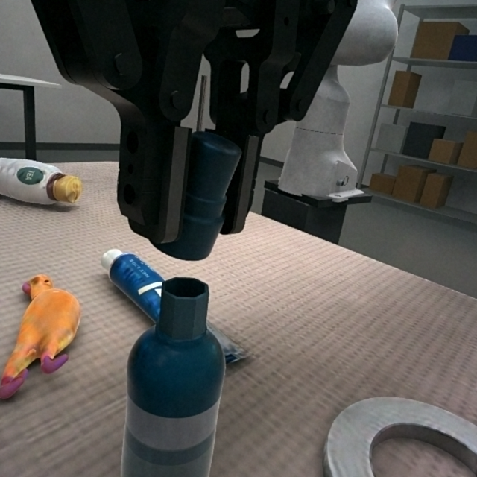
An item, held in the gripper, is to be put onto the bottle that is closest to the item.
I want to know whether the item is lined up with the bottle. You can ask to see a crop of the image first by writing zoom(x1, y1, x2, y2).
zoom(70, 90, 300, 320)
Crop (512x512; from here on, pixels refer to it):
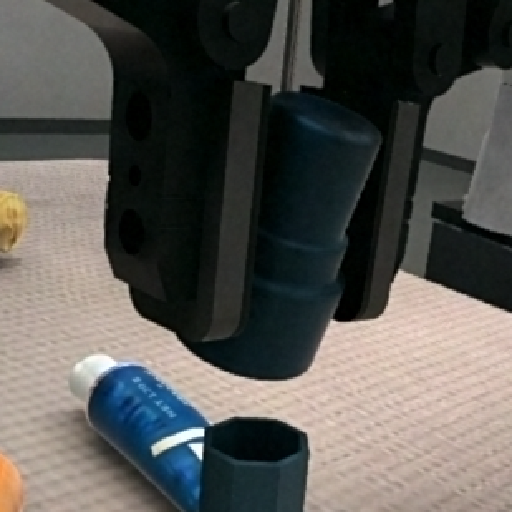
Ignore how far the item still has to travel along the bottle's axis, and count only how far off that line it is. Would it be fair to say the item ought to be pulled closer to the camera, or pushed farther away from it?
pulled
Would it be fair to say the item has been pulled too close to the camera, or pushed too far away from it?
pushed
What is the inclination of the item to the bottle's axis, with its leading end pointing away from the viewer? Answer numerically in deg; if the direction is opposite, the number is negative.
10
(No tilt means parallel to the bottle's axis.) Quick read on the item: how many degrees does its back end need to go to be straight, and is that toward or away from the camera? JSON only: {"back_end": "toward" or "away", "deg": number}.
{"back_end": "away", "deg": 10}
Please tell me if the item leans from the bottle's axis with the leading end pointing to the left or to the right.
Left
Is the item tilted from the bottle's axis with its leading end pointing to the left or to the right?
Left
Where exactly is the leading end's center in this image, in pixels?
(242, 341)
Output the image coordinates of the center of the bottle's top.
(256, 439)
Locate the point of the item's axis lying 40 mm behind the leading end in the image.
(317, 122)
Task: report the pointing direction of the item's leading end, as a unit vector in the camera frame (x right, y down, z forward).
[-0.35, 0.82, 0.45]
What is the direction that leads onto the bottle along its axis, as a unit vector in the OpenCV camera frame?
[-0.14, 0.93, 0.33]
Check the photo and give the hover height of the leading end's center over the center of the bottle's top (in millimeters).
15.2 mm
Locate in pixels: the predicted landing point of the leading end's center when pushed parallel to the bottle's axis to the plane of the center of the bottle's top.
(234, 422)
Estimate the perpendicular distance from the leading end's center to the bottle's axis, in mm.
7.2 mm
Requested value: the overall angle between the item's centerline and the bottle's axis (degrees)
15°
